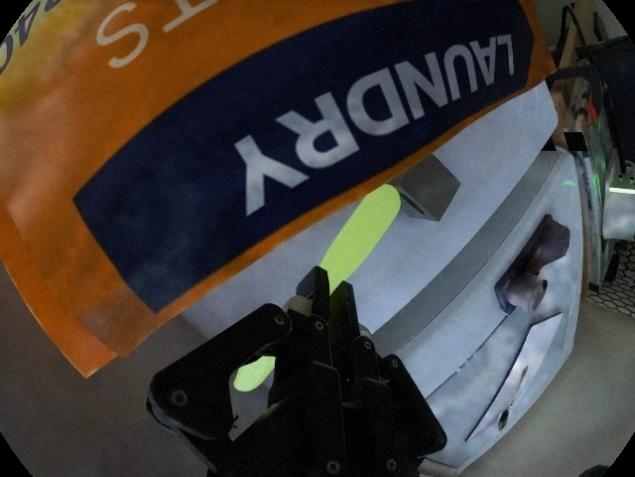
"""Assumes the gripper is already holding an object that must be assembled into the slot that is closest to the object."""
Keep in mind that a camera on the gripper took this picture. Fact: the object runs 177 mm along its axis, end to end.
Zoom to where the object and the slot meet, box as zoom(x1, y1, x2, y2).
zoom(270, 100, 470, 300)
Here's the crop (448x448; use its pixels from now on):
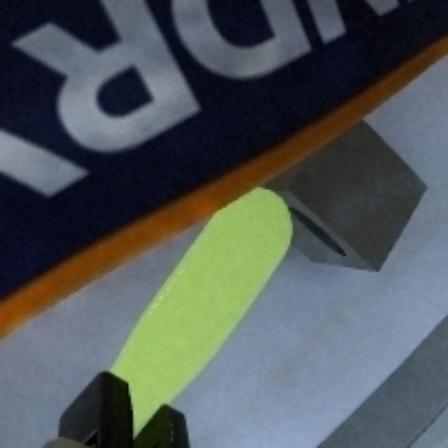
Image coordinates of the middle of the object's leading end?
(278, 195)
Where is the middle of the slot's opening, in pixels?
(318, 232)
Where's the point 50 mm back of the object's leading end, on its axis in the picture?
(162, 351)
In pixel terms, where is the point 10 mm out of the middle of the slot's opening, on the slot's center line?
(299, 260)
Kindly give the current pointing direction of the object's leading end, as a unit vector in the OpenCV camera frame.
[0.59, -0.80, -0.11]
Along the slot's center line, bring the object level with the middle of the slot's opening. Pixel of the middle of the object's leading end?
(283, 188)
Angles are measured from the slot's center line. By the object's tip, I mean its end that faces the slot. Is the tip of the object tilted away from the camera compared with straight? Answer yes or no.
no
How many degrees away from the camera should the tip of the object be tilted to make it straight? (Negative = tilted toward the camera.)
4°
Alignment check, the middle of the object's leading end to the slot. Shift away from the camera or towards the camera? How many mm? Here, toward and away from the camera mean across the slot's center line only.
Hard to tell from this view: probably between 10.0 mm away and 20.0 mm away. I'd look again from closer, or from another side.
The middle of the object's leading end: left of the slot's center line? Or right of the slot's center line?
Left
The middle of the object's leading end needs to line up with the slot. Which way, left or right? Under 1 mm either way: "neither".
Right
